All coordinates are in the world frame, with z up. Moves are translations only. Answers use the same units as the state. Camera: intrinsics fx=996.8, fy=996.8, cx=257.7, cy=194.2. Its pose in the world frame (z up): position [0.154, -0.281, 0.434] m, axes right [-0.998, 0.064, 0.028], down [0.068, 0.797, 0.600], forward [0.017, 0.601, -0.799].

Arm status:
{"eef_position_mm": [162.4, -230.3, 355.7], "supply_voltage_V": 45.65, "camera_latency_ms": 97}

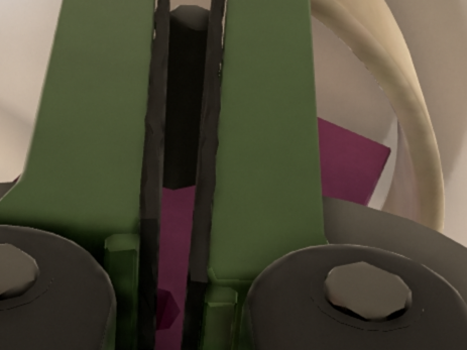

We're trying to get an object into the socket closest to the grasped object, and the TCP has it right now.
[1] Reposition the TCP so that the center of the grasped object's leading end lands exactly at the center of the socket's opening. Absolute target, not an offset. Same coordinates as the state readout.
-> [166.7, -217.4, 359.6]
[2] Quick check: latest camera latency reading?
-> 97 ms
